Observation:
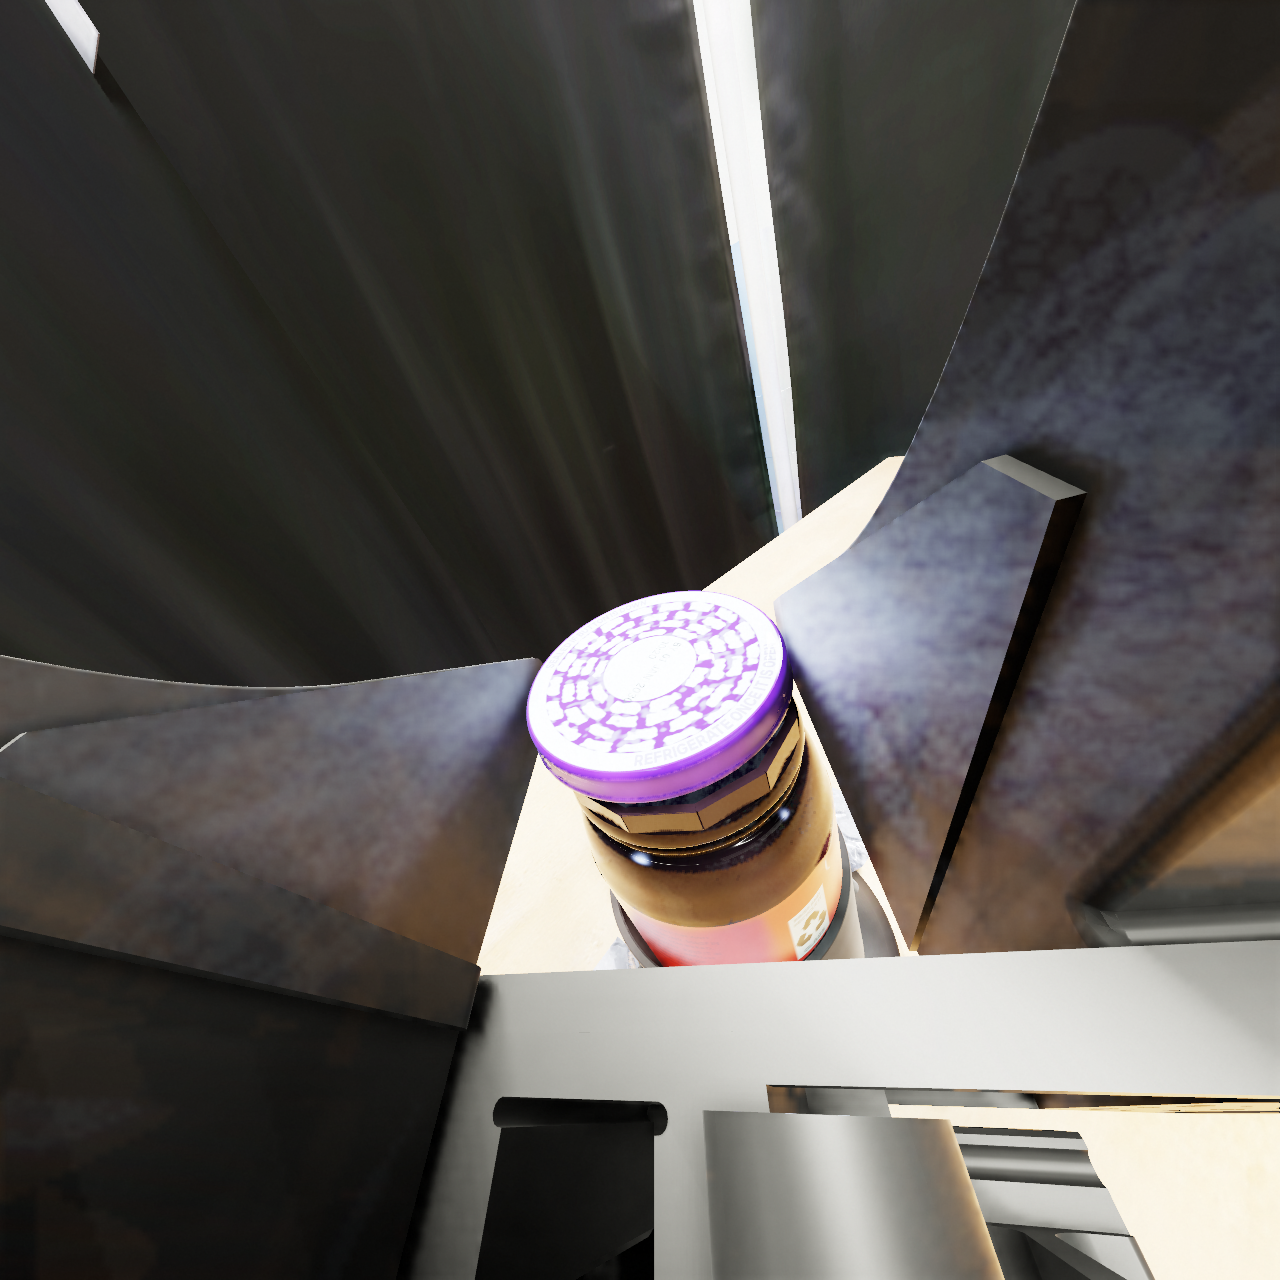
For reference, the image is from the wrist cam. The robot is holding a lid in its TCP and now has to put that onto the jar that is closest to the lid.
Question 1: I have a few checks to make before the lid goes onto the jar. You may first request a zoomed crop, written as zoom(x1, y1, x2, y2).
zoom(440, 490, 920, 970)
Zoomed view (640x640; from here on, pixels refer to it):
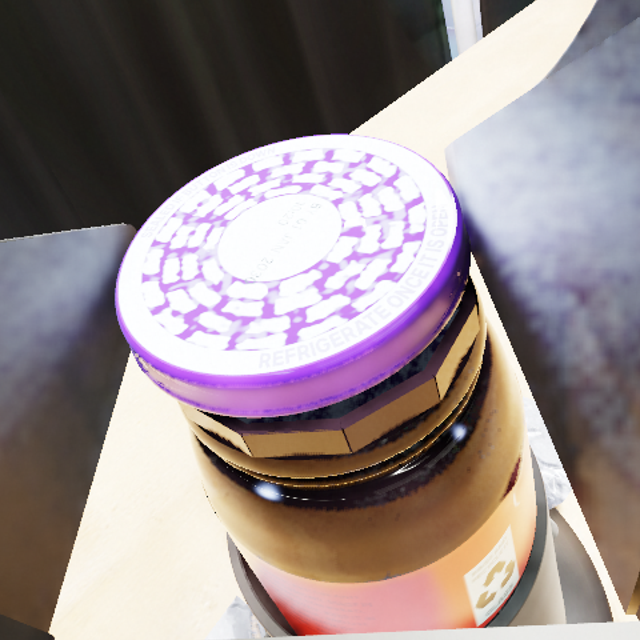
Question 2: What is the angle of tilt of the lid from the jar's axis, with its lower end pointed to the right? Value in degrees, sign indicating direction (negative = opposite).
0
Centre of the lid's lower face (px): (288, 261)
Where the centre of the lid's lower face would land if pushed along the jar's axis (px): (294, 276)
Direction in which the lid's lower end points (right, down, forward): [0.30, 0.77, 0.56]
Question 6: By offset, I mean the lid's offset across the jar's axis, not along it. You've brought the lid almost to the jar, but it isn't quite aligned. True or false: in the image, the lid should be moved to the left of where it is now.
False
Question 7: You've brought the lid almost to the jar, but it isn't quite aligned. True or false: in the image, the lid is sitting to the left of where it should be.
True
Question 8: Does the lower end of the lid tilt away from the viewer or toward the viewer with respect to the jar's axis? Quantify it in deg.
Away, 3 degrees
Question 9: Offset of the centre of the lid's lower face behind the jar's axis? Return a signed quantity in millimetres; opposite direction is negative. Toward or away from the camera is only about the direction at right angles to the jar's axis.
+5.2
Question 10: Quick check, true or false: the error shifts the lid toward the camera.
False
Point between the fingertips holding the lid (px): (280, 207)
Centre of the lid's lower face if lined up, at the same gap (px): (301, 275)
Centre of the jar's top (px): (307, 291)
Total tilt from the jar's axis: 3 degrees
